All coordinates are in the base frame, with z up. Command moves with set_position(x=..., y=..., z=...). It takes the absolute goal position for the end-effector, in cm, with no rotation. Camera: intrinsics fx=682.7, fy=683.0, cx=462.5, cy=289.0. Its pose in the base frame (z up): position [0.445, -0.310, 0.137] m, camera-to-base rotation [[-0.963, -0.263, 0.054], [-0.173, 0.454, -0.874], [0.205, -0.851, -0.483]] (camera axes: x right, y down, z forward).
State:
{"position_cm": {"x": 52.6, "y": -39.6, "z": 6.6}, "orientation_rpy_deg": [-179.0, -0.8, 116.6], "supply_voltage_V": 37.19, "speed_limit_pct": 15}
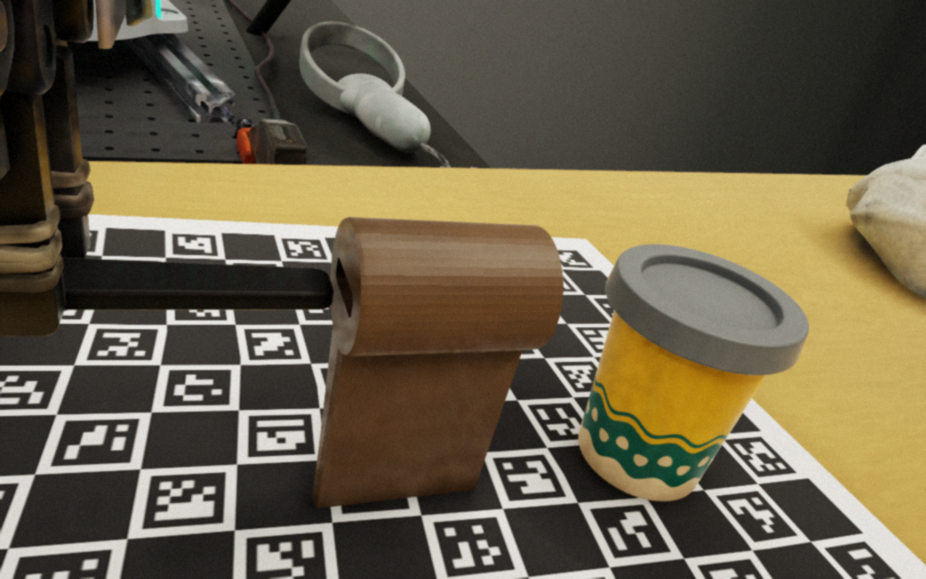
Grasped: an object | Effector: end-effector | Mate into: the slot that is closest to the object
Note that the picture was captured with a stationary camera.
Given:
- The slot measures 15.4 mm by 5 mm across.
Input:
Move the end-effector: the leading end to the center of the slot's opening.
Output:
set_position(x=52.3, y=-39.3, z=6.9)
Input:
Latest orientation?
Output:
[-179.0, -0.8, 116.6]
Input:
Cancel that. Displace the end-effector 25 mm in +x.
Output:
set_position(x=55.1, y=-39.6, z=6.6)
